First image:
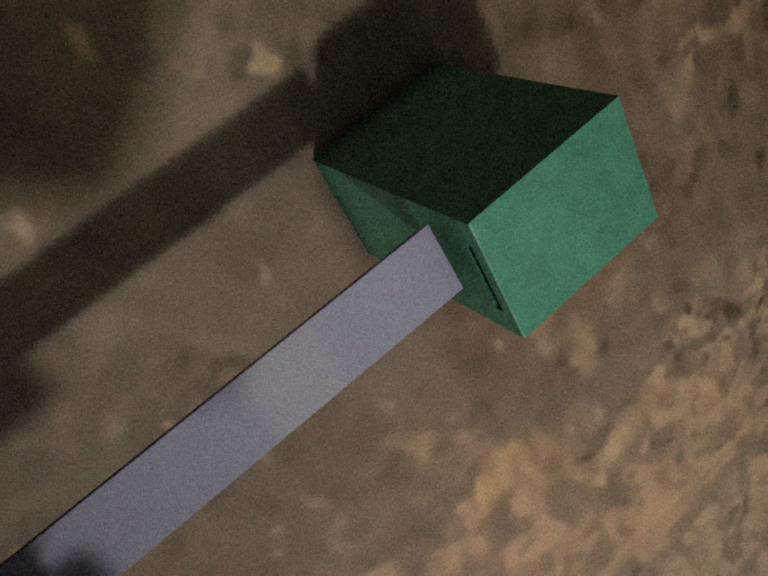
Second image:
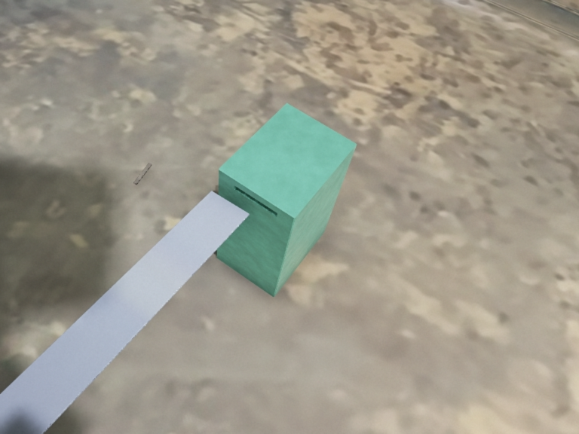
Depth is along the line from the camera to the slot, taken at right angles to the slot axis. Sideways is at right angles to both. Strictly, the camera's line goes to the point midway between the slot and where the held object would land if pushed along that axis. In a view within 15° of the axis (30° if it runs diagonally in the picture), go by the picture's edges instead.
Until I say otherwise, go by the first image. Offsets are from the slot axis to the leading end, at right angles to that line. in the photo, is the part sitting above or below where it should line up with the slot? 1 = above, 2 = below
1
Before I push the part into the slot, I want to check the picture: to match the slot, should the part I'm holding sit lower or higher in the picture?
lower
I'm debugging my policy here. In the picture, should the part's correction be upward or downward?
Downward
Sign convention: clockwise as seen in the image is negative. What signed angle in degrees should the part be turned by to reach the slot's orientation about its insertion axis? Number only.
-5.2
